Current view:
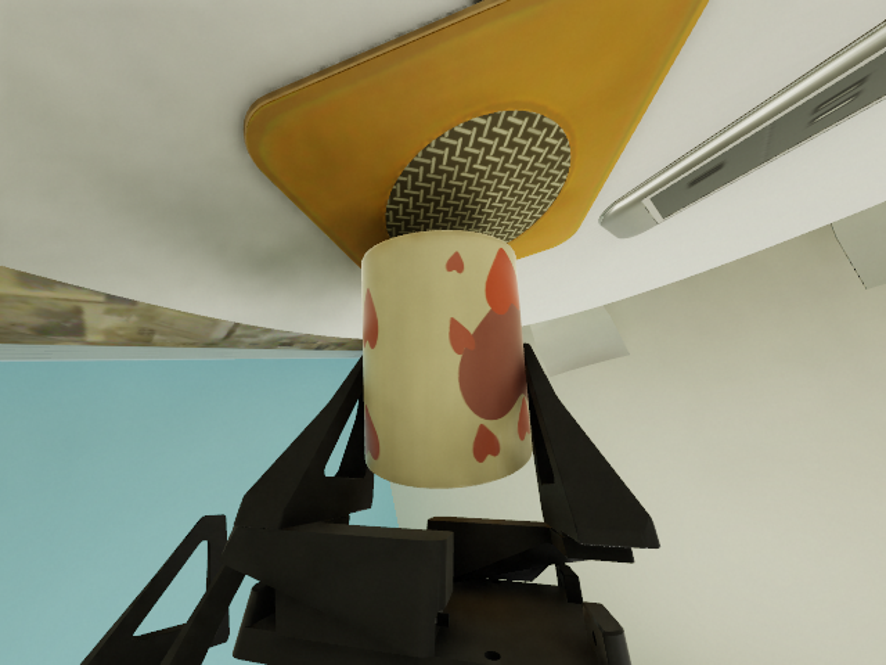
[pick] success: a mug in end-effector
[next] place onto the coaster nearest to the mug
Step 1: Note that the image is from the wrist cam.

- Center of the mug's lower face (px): (438, 261)
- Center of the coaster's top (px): (476, 210)
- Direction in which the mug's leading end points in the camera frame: [-0.05, -1.00, 0.07]
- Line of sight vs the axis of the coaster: 54°
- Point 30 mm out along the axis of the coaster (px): (493, 258)
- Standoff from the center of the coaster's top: 20.9 mm
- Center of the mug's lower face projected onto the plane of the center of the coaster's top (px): (428, 229)
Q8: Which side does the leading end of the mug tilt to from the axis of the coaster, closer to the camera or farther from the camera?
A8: Closer
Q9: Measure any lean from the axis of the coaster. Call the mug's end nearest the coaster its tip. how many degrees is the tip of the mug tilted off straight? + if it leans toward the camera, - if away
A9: +8°
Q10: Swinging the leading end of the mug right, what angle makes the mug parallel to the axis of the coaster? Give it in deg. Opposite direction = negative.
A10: -15
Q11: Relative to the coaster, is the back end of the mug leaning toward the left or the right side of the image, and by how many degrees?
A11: Toward the left side, 15 degrees
